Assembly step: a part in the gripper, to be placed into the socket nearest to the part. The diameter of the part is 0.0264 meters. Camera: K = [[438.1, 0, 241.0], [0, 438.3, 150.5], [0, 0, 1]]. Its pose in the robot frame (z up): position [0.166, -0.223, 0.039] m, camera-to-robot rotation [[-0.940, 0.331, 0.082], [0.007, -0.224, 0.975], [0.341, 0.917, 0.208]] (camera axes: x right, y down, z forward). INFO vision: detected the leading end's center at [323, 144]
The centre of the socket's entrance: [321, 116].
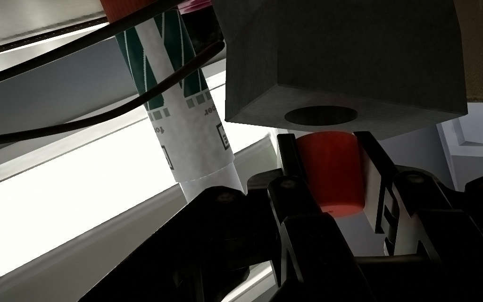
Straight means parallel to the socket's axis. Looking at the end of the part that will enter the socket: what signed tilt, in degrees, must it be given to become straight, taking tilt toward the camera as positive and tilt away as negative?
8°

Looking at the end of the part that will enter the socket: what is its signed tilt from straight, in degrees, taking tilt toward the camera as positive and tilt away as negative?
-8°

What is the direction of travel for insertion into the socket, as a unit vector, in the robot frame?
[-0.32, 0.41, -0.85]

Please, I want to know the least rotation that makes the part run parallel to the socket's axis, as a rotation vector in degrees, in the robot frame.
[-8, 3, 4]

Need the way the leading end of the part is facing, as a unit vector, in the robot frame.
[-0.25, 0.55, -0.80]

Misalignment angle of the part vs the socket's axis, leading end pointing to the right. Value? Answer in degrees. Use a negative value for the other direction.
-5

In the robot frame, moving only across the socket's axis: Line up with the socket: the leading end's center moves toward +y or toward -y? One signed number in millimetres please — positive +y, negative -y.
0.1

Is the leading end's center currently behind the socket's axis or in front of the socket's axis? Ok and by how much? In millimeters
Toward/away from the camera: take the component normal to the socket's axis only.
in front, 0.1 mm

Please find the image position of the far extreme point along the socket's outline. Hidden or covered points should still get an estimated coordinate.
[321, 125]

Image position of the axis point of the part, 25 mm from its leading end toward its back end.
[330, 208]

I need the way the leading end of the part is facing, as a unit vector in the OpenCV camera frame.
[-0.04, -0.94, 0.35]

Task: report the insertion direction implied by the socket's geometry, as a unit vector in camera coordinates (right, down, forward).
[0.02, -0.98, 0.20]

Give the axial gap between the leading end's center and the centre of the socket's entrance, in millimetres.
11.0 mm

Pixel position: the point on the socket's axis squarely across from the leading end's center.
[321, 144]

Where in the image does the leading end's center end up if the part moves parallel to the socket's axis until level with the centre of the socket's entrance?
[322, 116]

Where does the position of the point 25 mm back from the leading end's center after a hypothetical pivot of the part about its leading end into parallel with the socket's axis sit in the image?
[324, 209]

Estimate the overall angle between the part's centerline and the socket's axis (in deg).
10°
